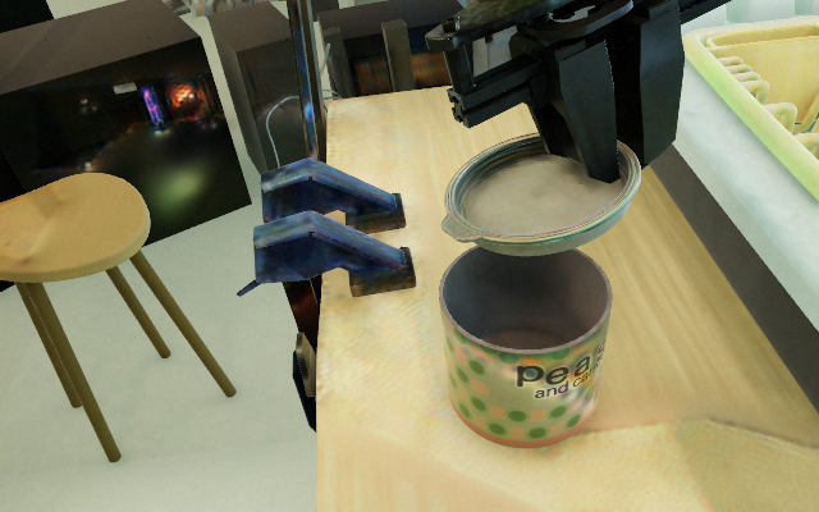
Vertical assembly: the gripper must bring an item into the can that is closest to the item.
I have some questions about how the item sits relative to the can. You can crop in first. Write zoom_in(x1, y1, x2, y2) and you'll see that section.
zoom_in(410, 100, 760, 450)
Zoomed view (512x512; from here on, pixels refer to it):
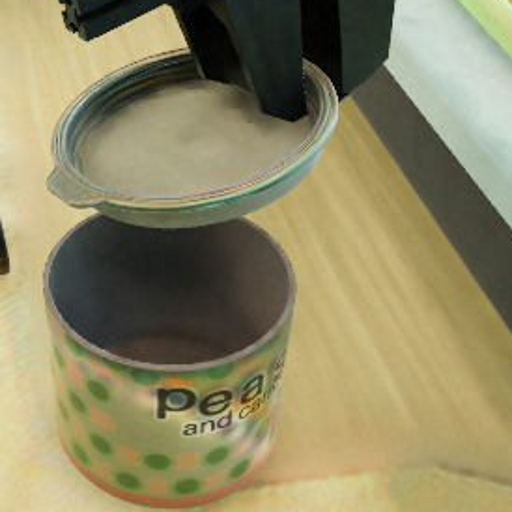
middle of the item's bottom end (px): x=193, y=148
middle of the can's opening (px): x=167, y=275
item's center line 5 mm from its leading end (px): x=190, y=131
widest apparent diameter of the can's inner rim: 239 px
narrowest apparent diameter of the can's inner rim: 161 px
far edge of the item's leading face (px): x=195, y=83
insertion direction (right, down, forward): [0.09, 0.76, 0.64]
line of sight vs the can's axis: 47°
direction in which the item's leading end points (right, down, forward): [0.27, 0.76, 0.59]
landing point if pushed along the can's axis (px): x=188, y=255
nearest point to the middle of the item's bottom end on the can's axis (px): x=169, y=168
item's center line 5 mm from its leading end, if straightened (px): x=194, y=130
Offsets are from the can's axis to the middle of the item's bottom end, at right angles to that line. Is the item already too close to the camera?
No
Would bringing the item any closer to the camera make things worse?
No
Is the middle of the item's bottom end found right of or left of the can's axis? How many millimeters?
right, 5.3 mm
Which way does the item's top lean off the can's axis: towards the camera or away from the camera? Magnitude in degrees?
0°
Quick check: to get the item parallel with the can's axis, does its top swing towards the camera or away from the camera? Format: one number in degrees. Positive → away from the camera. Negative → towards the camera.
0
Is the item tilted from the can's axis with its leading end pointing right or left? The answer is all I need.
right
